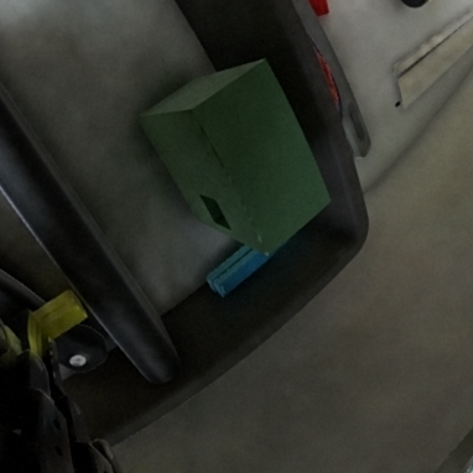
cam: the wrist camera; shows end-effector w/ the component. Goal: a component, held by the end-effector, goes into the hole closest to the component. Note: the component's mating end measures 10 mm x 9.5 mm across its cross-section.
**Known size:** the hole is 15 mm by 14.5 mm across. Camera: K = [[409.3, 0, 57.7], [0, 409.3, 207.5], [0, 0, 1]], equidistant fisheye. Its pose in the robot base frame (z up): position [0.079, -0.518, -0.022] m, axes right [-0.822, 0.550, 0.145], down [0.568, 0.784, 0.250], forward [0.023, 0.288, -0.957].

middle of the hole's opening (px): [215, 212]
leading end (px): [79, 302]
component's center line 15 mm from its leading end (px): [46, 323]
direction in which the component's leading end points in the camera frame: [0.83, -0.56, -0.03]
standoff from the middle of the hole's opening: 62.9 mm
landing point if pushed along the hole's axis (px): [211, 209]

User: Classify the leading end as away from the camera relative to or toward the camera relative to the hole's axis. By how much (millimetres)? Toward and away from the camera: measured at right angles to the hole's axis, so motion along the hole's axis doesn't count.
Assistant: away, 2.6 mm

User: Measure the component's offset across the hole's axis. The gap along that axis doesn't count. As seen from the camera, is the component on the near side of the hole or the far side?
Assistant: far

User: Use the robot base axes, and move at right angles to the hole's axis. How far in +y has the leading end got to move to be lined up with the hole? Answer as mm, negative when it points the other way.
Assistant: 0.3

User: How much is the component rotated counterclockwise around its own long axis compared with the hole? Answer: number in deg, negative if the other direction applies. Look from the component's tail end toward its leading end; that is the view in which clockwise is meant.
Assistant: -24

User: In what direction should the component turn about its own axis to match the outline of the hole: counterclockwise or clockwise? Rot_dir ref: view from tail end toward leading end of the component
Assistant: counterclockwise

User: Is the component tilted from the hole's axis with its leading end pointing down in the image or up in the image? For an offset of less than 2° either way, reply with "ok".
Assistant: ok

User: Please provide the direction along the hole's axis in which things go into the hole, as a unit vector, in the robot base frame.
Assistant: [-1.00, 0.00, 0.00]

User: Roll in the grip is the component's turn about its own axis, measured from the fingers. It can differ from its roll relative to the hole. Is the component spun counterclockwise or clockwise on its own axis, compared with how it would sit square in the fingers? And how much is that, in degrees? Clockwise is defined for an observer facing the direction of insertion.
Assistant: clockwise, 23°

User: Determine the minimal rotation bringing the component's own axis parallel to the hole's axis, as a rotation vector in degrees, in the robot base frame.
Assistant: [0, 0, 1]
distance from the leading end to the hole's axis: 3.2 mm
